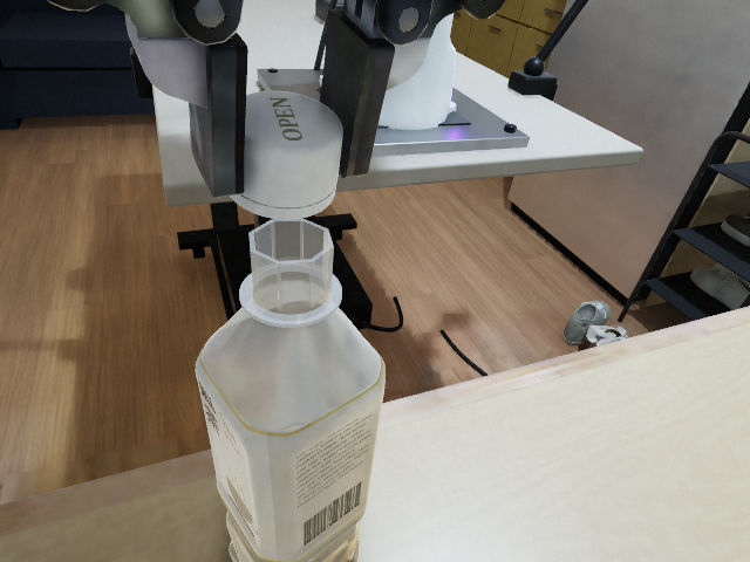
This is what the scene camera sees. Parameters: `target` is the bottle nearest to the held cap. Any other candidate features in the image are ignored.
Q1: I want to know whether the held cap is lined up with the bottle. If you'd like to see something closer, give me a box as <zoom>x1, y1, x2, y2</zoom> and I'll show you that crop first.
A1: <zoom>130, 50, 380, 300</zoom>
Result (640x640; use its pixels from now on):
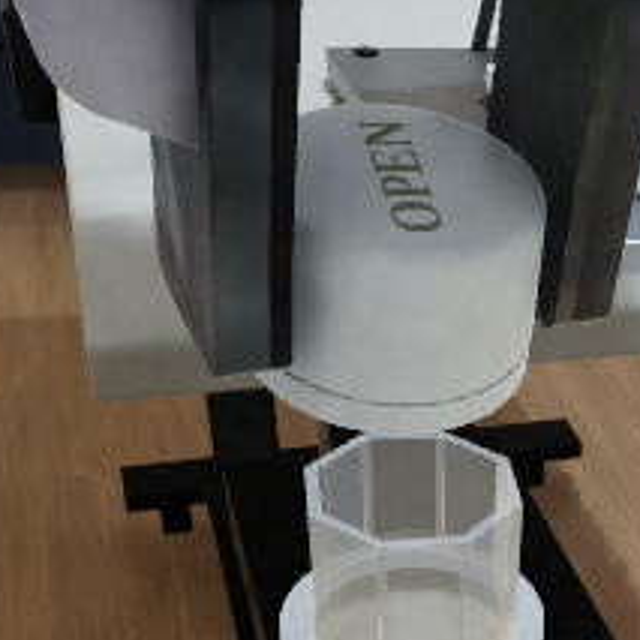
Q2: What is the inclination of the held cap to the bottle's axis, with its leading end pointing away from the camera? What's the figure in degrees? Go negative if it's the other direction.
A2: 11
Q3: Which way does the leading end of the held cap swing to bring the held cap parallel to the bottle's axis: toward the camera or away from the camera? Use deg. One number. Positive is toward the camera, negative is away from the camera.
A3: 11
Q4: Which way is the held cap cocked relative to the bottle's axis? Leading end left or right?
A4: Left
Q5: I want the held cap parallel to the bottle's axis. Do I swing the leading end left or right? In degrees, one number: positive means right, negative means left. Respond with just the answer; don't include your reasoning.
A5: 5
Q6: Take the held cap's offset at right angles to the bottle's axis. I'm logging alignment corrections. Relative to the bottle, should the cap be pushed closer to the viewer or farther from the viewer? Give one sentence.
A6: It should be pushed closer to the viewer.
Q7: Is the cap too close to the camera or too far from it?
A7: Too far
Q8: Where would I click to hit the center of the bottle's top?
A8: (413, 485)
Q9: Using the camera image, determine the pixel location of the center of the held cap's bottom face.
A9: (387, 342)
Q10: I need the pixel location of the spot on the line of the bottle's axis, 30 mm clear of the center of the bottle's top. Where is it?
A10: (410, 236)
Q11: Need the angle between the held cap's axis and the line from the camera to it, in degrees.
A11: 52°
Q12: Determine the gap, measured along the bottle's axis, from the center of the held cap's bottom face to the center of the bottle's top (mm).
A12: 16 mm
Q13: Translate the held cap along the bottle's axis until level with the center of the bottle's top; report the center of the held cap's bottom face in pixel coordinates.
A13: (390, 461)
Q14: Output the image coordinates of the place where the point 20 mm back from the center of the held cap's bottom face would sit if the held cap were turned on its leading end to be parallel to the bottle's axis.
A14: (383, 163)
